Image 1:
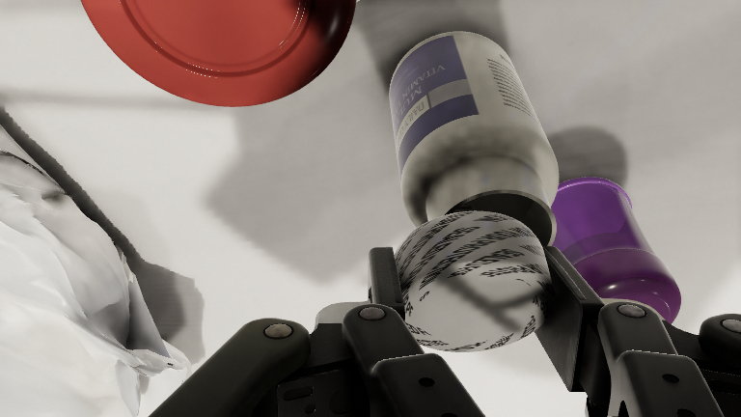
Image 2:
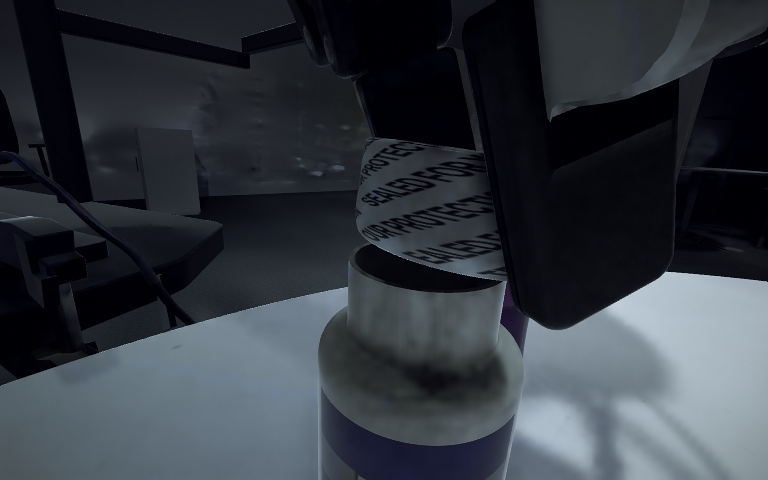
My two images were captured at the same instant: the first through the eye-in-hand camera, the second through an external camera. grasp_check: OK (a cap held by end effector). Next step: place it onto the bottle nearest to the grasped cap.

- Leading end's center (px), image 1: (465, 260)
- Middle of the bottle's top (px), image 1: (494, 238)
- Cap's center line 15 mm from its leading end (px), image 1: (473, 307)
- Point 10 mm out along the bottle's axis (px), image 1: (501, 264)
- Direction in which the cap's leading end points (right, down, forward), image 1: [-0.03, -0.72, 0.69]
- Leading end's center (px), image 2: (457, 241)
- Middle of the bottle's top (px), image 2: (426, 259)
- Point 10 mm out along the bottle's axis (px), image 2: (430, 213)
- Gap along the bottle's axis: 6 mm
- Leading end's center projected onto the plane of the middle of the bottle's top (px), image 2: (454, 273)
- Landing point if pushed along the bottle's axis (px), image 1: (461, 243)
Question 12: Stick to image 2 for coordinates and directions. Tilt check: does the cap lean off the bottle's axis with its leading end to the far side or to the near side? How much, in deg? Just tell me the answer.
Near side, 2°
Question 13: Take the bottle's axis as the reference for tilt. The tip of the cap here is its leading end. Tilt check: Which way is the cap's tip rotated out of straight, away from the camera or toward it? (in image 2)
The tip is rotated 2° toward the camera.
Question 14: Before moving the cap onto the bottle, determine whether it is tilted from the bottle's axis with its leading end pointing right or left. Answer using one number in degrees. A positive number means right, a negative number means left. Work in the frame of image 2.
-6
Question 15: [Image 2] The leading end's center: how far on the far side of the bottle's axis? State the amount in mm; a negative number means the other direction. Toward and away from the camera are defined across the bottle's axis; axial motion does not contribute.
-7
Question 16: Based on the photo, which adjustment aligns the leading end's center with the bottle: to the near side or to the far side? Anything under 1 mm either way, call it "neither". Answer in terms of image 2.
Far side
